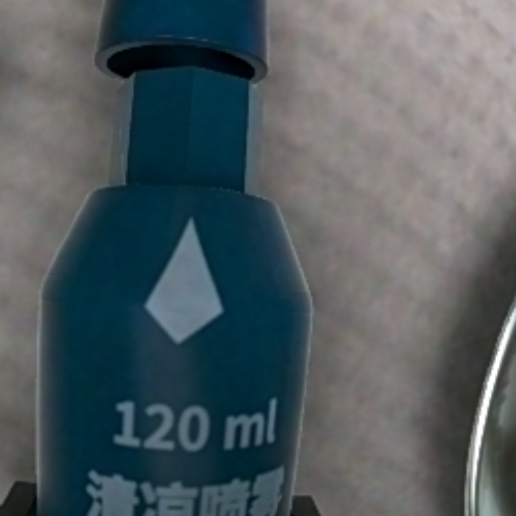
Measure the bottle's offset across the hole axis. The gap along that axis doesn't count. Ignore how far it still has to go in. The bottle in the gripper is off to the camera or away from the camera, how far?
To the camera, 2.5 mm.
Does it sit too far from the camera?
No.
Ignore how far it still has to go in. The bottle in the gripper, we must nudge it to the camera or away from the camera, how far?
Away from the camera, 2.5 mm.
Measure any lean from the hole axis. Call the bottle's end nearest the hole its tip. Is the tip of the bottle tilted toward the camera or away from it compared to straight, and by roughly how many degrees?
Away from the camera, 6°
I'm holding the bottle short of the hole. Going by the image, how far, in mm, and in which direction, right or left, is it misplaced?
1.9 mm, right
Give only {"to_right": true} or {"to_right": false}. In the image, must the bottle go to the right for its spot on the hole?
{"to_right": false}
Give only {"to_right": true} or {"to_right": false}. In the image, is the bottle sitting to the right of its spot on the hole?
{"to_right": true}
